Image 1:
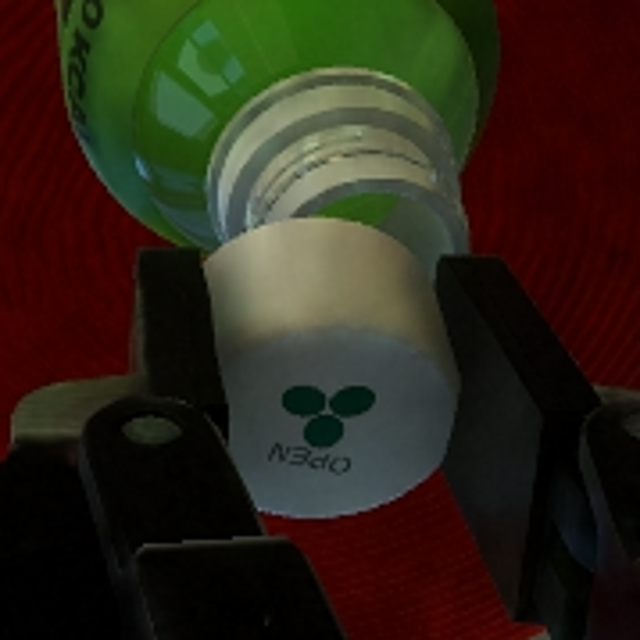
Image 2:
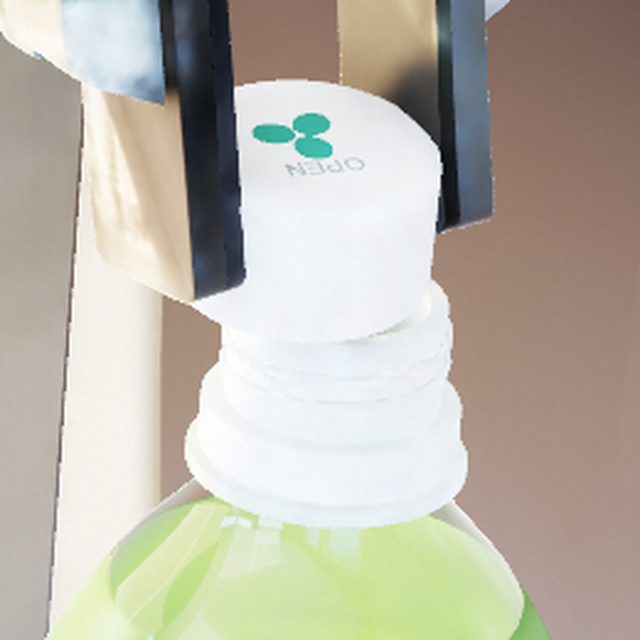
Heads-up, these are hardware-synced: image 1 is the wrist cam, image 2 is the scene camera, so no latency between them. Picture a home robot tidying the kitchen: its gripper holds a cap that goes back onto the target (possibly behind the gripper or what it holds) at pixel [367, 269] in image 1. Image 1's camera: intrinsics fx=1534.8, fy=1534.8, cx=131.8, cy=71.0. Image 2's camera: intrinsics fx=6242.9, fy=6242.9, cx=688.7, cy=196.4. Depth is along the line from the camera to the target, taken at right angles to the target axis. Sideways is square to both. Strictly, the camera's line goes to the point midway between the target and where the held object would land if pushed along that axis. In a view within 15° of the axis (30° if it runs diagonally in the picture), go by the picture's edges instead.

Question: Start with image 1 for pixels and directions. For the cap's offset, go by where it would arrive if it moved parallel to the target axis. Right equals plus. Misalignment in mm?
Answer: -8.7 mm

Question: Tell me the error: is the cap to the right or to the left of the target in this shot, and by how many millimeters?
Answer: To the left, 8.7 millimeters

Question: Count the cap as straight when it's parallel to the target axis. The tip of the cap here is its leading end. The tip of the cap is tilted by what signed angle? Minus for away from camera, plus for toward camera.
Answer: +5°

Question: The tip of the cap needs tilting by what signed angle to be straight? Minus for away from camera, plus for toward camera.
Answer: -5°

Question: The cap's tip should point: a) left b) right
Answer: a

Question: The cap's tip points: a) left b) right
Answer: b

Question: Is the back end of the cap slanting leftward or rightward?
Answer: It slants leftward.
